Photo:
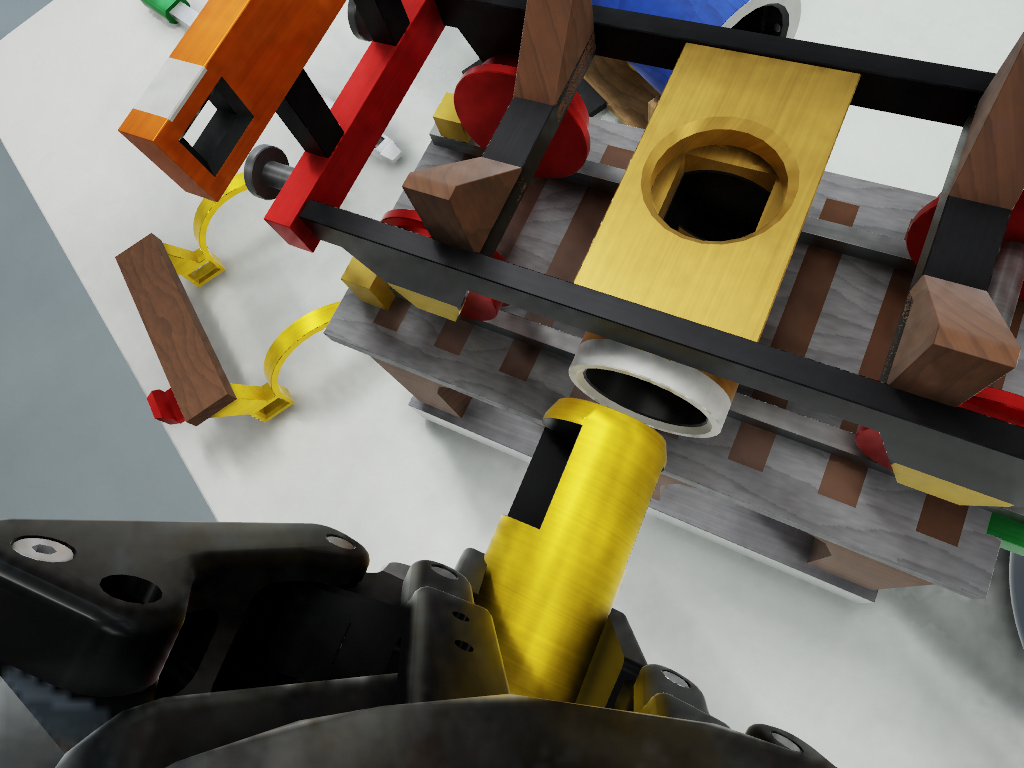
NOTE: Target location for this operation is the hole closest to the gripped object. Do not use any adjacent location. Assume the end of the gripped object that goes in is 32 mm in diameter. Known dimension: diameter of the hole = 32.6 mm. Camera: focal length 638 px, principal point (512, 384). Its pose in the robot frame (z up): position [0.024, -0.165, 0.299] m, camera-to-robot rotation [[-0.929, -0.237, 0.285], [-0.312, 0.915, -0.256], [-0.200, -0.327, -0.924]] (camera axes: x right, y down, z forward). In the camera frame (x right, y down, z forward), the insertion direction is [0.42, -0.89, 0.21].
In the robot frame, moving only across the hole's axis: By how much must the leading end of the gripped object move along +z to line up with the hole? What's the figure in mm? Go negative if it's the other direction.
-4
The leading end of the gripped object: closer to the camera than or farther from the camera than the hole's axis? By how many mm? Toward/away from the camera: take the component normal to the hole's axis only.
closer, 3 mm
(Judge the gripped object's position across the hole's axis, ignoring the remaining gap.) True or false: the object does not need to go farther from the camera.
False
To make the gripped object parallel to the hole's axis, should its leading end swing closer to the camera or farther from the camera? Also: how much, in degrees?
0 degrees
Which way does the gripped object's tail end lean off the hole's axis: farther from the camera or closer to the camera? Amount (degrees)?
0 degrees
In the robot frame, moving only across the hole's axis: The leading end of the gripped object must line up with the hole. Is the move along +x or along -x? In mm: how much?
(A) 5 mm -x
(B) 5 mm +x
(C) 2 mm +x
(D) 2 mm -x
A
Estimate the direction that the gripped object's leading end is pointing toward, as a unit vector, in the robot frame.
[-0.10, -1.00, 0.02]
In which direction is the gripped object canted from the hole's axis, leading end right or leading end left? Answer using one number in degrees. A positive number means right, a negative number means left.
-1
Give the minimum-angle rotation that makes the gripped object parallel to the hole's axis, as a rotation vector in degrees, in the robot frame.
[0, 0, -1]
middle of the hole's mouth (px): (641, 401)
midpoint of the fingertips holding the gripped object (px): (529, 616)
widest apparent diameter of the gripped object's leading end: 120 px
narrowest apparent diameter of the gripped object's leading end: 26 px
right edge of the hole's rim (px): (707, 428)
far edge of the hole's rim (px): (634, 416)
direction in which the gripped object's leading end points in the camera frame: [0.40, -0.89, 0.21]
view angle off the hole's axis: 75 degrees
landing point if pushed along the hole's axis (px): (624, 391)
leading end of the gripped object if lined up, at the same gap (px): (628, 432)
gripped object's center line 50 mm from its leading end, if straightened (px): (529, 614)
